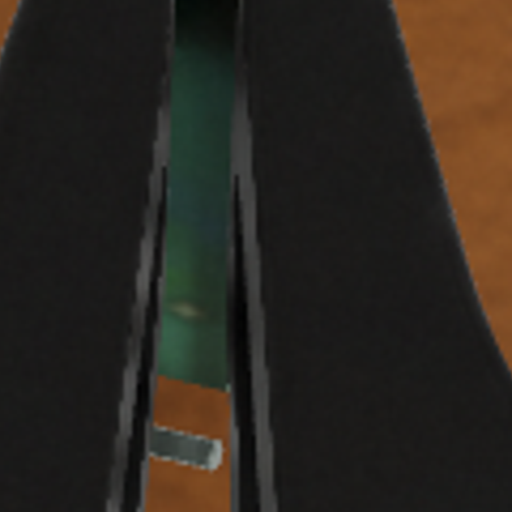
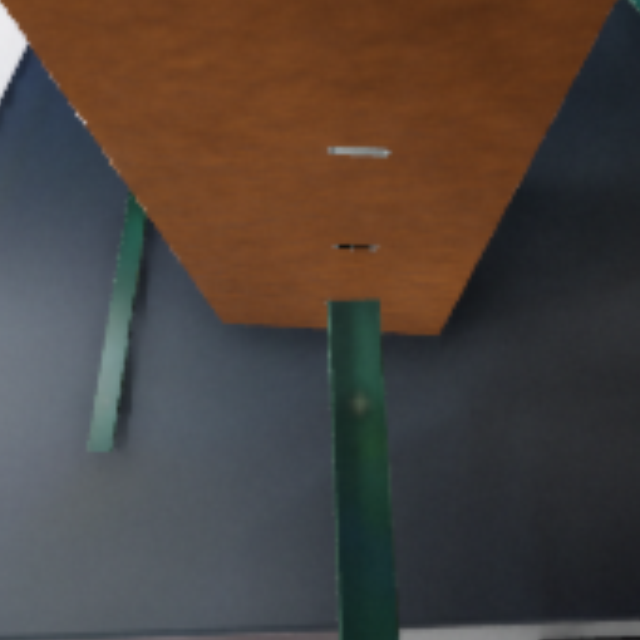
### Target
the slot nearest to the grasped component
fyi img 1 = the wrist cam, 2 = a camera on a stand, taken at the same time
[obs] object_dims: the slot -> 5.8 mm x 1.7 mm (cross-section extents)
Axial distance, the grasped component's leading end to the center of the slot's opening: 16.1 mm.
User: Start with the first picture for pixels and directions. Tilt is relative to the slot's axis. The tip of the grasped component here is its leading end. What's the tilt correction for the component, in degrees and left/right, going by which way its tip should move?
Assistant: 5.9° left

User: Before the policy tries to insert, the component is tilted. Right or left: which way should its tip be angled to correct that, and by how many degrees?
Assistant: Left, 5.9 degrees

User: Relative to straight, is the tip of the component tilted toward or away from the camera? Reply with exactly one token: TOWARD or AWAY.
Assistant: TOWARD
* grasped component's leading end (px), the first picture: (188, 374)
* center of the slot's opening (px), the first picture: (169, 444)
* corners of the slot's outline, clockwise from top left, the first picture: (125, 420), (218, 442), (212, 468), (119, 446)
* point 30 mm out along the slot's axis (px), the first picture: (212, 301)
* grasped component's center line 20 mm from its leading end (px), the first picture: (194, 216)
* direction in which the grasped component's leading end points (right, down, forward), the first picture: [-0.01, 0.47, 0.88]
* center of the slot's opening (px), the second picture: (359, 151)
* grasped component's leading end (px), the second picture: (353, 300)
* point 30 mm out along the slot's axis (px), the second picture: (344, 454)
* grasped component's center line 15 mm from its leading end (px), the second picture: (361, 468)
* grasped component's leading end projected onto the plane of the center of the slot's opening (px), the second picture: (360, 151)
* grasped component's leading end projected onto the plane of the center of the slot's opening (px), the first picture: (166, 445)
